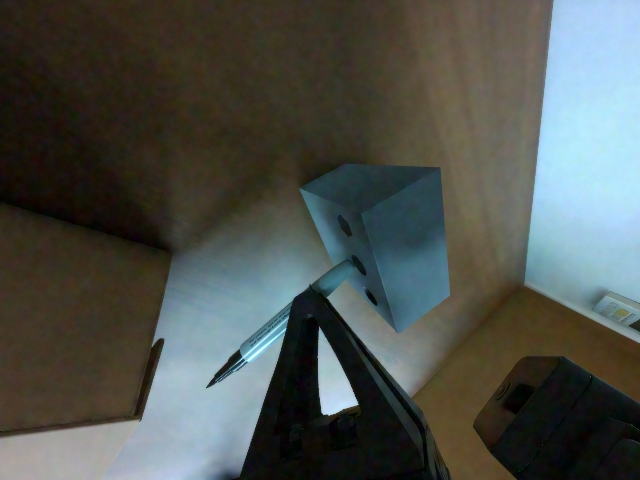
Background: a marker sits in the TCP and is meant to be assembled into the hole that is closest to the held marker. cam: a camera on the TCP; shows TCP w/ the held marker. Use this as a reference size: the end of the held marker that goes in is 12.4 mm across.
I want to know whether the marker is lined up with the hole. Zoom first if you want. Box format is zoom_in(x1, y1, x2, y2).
zoom_in(300, 220, 400, 320)
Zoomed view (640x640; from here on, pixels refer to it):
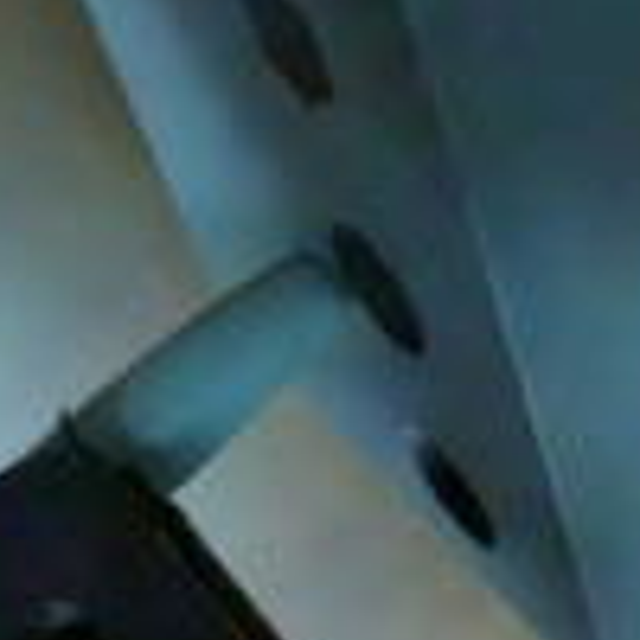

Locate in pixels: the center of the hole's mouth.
(376, 289)

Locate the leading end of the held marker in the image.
(331, 274)

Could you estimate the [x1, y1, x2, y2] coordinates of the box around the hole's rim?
[330, 223, 425, 355]

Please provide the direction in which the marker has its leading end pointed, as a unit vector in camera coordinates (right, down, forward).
[0.75, -0.66, -0.03]

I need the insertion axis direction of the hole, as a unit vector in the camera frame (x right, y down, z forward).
[0.85, -0.50, 0.18]

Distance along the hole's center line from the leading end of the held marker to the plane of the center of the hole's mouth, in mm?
2.8 mm

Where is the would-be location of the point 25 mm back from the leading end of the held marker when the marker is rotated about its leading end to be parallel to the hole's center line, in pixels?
(112, 413)

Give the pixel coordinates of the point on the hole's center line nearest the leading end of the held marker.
(352, 304)

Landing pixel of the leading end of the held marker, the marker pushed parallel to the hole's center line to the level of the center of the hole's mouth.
(354, 259)

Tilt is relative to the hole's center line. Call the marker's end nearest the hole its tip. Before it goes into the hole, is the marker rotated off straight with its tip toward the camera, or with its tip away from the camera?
It's rotated with its tip toward the camera.

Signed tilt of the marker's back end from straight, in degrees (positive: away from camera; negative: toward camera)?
+14°

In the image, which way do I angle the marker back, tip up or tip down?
Tip down

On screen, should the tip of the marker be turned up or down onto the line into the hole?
down
